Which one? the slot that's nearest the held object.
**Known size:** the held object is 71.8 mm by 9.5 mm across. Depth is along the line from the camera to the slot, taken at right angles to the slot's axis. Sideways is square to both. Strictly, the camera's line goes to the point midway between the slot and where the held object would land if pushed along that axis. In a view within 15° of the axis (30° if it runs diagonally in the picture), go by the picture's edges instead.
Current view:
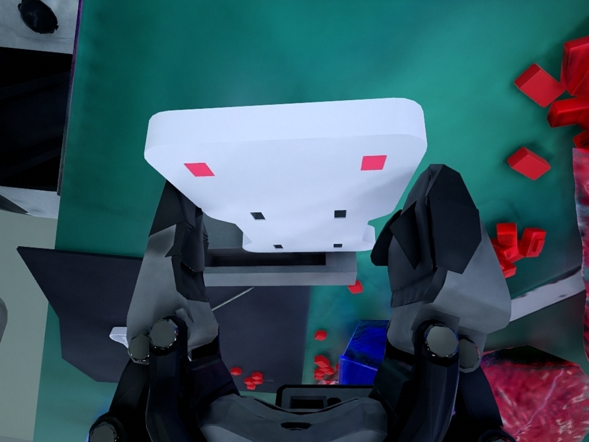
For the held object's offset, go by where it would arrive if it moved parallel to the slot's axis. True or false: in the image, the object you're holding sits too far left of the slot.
False
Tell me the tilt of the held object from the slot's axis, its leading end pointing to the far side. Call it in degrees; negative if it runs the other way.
6
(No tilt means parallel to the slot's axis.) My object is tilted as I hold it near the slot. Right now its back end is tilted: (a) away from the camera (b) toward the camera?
b
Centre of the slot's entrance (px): (262, 256)
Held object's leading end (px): (309, 243)
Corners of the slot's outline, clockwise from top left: (203, 249), (325, 246), (325, 265), (201, 266)
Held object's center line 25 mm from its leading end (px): (306, 232)
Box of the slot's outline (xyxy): [201, 246, 325, 266]
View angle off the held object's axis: 14°
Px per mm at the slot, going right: 1.7
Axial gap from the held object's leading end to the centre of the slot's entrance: 2.4 mm
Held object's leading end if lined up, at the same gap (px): (261, 255)
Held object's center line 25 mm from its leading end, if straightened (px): (305, 227)
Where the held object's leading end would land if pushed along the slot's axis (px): (309, 245)
